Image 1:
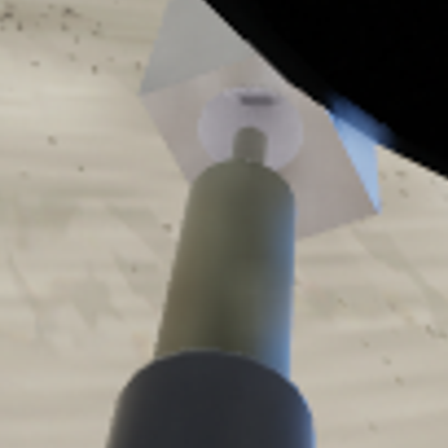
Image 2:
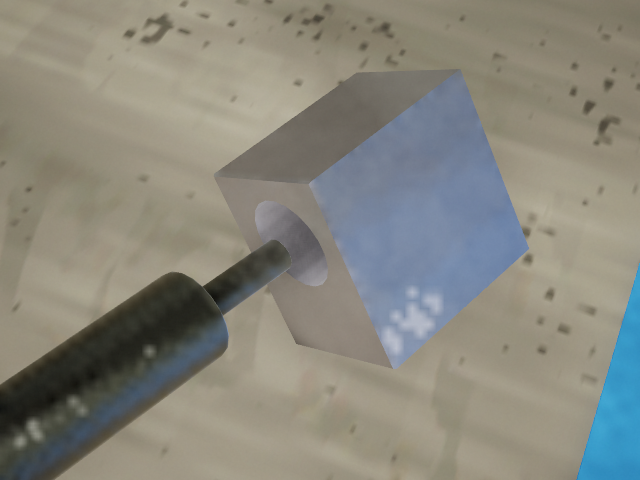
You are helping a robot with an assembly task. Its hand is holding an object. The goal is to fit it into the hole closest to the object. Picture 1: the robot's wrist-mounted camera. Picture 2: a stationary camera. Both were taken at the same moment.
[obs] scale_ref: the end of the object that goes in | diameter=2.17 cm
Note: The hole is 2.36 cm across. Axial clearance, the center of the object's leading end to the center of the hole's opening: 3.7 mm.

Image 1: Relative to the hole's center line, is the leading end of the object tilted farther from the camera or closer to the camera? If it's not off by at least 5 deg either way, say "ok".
ok
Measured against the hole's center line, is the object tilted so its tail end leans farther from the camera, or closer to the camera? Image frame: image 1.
closer
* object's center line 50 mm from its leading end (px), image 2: (110, 373)
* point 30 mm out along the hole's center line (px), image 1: (241, 210)
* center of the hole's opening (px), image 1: (250, 131)
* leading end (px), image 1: (250, 141)
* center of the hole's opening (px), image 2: (290, 243)
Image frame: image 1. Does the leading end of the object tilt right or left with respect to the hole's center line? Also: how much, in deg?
0 deg
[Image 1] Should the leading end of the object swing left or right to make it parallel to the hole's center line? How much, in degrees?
0 deg
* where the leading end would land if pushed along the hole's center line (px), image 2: (291, 245)
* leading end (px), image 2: (280, 253)
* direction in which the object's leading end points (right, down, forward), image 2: [0.70, -0.50, 0.52]
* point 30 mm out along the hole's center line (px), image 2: (195, 318)
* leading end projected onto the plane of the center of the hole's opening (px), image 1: (251, 132)
